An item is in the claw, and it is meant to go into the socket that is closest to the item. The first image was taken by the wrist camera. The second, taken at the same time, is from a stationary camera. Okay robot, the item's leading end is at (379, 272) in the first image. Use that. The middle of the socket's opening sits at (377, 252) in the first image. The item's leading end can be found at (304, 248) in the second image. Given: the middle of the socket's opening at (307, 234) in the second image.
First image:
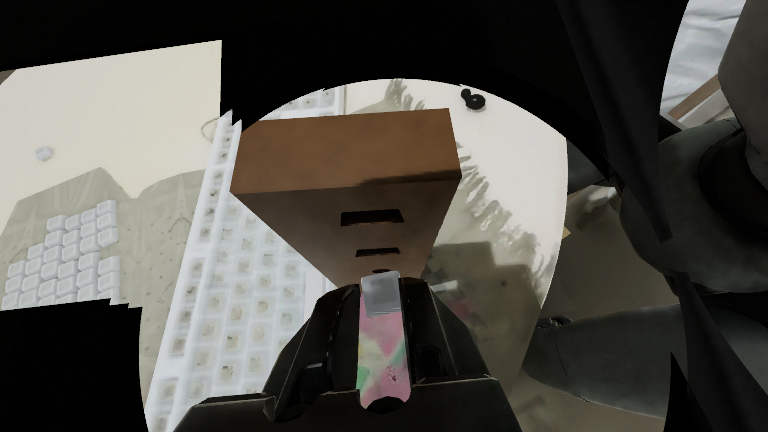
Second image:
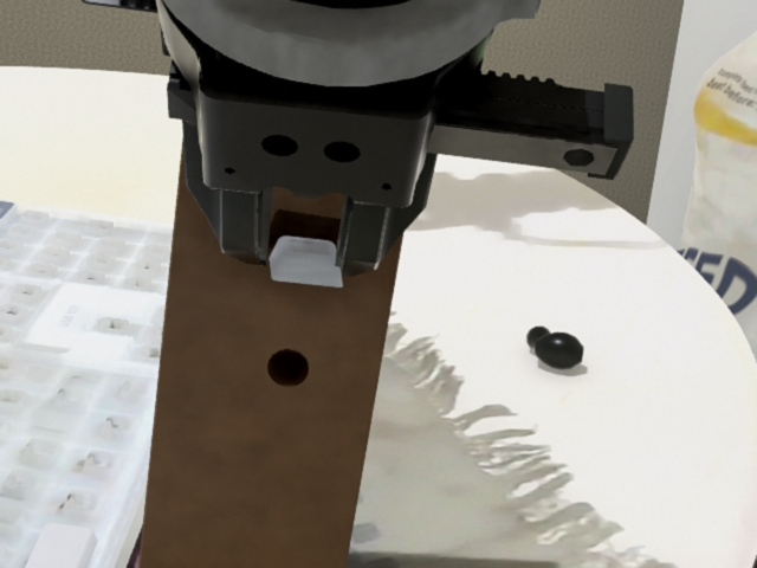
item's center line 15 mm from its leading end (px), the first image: (386, 309)
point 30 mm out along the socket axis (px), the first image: (381, 329)
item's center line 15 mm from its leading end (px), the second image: (309, 270)
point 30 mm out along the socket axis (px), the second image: (296, 280)
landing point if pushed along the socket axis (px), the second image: (307, 237)
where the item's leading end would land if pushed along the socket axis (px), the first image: (378, 252)
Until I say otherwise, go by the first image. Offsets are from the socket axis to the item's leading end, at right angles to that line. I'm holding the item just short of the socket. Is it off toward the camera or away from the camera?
It's off away from the camera.
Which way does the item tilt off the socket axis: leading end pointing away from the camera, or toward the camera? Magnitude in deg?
away, 3 degrees
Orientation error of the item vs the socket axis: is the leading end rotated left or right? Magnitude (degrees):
left, 8 degrees
